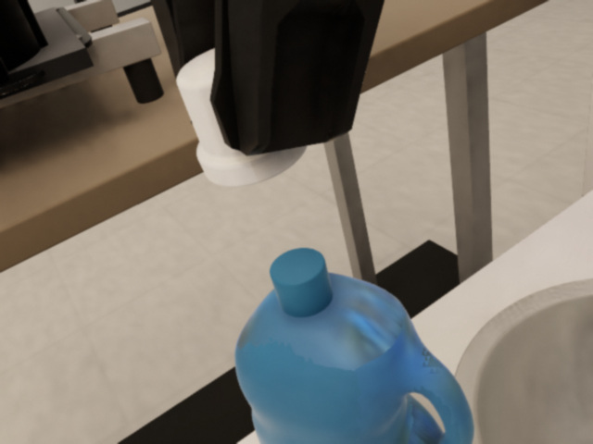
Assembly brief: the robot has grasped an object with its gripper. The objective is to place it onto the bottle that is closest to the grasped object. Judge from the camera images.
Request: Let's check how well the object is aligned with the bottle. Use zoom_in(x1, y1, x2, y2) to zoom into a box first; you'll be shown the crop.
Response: zoom_in(140, 40, 430, 330)
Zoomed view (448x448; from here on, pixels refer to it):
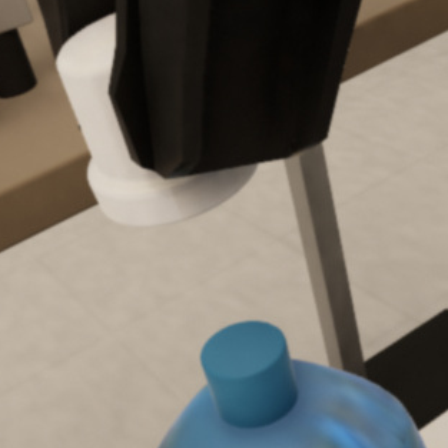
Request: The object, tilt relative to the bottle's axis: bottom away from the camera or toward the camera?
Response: away
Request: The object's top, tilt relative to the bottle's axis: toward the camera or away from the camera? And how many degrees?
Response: toward, 3.4°
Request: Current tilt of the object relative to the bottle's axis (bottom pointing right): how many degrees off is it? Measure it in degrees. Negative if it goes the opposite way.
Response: 4.1
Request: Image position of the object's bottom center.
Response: x=180, y=176
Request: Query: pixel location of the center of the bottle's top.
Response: x=242, y=347
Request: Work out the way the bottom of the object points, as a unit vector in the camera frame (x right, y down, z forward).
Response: [0.28, 0.75, 0.60]
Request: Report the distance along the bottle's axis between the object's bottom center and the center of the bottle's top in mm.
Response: 35.4 mm
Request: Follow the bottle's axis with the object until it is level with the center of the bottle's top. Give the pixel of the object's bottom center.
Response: x=233, y=353
